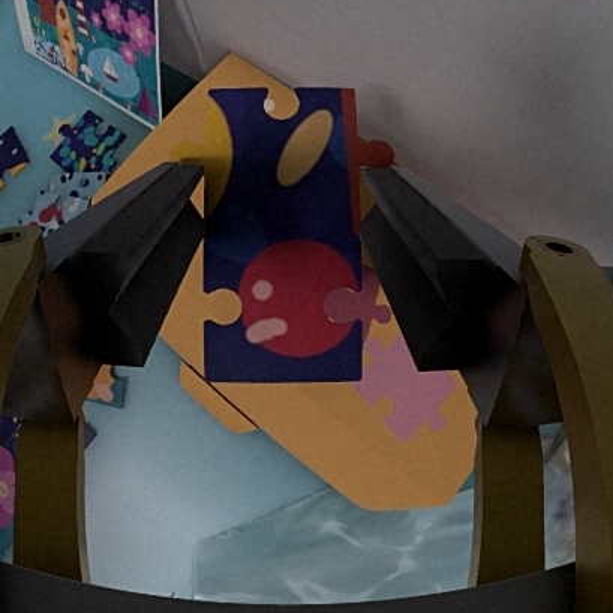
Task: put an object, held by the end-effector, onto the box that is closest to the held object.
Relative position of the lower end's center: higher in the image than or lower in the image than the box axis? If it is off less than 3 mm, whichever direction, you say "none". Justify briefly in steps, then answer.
Lower end at (282, 229), box at (333, 257)
Gap along the axis ≈ 73.0 mm
Pushed straight on, it lands at (294, 274)
Its miss has a component of 16.5 px toward the bottom of the picture
Scale that way ≈ 2.18 px/mm
Offset = 16.5 / 2.18 = 7.6 mm
Final answer: lower
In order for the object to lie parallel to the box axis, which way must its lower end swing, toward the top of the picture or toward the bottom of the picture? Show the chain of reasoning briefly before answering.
Lower end at (282, 229)
10 mm back along its center line: (281, 224)
If it were straight, that would be at (279, 219)
The difference has a component of 5.1 px toward the bottom of the picture
At about 3.56 px/mm, that's 5.1 / 3.56 = 1.4 mm
Its back end leans asin(1.4 / 10) = 8° that way, so its lower end points toward the top of the picture
Final answer: down
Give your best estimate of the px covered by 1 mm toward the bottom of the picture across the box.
2.2
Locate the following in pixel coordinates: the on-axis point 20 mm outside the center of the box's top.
(334, 246)
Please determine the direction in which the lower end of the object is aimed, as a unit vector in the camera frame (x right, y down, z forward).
[-0.01, 0.07, 1.00]
